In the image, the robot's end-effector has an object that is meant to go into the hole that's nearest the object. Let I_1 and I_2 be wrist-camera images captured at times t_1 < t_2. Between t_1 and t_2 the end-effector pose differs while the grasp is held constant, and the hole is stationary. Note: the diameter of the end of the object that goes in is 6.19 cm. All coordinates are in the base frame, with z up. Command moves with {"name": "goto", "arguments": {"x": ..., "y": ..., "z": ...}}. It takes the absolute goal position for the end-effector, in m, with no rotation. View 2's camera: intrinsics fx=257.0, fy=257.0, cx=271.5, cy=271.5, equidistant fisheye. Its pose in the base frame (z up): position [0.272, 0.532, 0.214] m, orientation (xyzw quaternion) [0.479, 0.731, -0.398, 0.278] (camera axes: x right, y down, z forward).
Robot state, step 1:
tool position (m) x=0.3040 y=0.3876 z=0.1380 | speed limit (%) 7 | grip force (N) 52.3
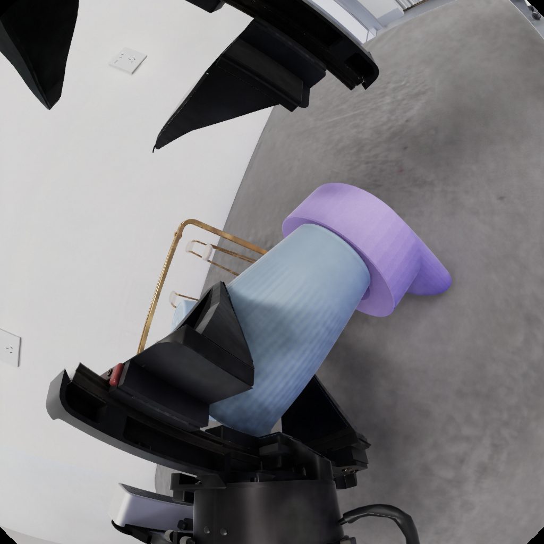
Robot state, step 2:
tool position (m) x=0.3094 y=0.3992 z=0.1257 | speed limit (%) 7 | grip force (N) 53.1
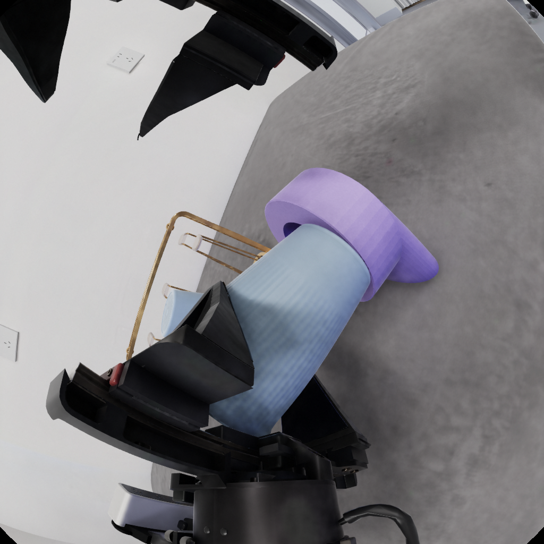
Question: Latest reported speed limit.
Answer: 7%
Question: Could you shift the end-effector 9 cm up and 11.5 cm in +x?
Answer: {"name": "goto", "arguments": {"x": 0.4244, "y": 0.3992, "z": 0.2157}}
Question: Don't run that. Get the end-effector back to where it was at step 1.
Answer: {"name": "goto", "arguments": {"x": 0.3040, "y": 0.3876, "z": 0.1380}}
